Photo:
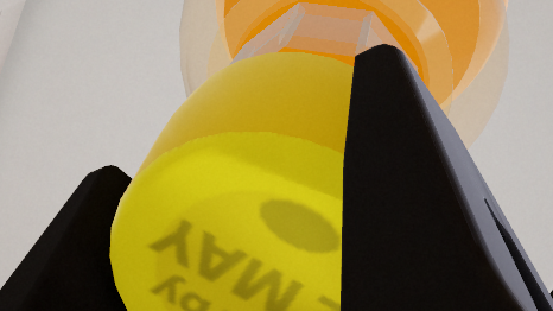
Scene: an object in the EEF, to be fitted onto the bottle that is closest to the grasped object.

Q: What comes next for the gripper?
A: Tilt the object's tail end 4.5 deg nearer to the camera, pivoting on its leading end. Move the object 3 mm nearer to the camera. Then push it straight on.
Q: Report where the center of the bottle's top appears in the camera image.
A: (310, 135)
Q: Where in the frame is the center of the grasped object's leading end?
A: (295, 176)
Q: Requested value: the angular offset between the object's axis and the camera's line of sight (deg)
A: 30.5 deg
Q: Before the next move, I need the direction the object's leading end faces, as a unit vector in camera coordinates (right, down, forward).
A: [0.23, -0.41, 0.88]
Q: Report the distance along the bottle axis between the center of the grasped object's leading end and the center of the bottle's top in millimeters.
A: 5 mm
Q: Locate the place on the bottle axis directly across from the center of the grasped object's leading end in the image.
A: (304, 152)
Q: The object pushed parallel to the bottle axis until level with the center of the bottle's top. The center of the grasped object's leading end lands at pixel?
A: (301, 158)
